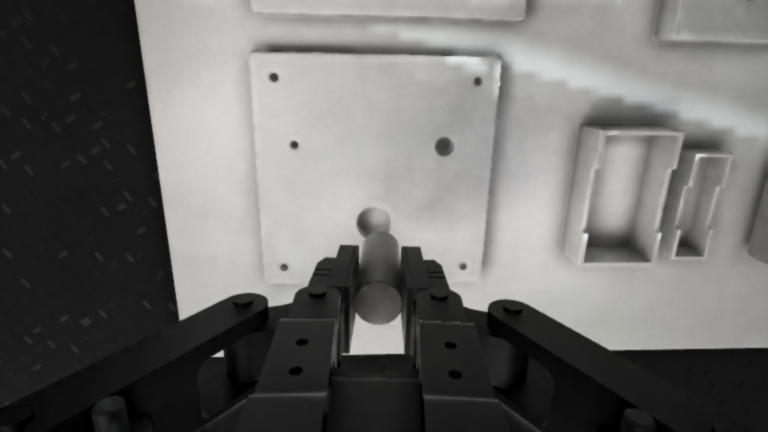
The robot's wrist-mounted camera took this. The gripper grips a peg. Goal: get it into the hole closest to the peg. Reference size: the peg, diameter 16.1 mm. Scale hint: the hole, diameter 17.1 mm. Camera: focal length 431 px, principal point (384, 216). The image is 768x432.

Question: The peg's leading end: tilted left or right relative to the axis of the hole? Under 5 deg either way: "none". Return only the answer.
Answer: none
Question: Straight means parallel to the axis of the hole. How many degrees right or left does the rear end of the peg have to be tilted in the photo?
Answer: 3° right.
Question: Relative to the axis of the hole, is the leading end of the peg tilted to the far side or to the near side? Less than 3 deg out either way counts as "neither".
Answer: neither
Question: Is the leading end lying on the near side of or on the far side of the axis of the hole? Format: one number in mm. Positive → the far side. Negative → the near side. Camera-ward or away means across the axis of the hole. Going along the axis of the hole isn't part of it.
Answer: 3.1
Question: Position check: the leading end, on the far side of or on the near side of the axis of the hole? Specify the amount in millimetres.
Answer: 3.1 mm to the far side
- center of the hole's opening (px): (374, 223)
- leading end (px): (380, 248)
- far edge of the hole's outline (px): (376, 239)
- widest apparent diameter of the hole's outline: 35 px
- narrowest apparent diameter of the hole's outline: 33 px
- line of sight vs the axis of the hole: 19 deg
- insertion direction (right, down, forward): [-0.05, -0.30, 0.95]
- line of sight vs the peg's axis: 21 deg
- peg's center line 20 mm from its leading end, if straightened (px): (383, 267)
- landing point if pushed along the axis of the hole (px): (378, 228)
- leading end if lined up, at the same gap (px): (376, 242)
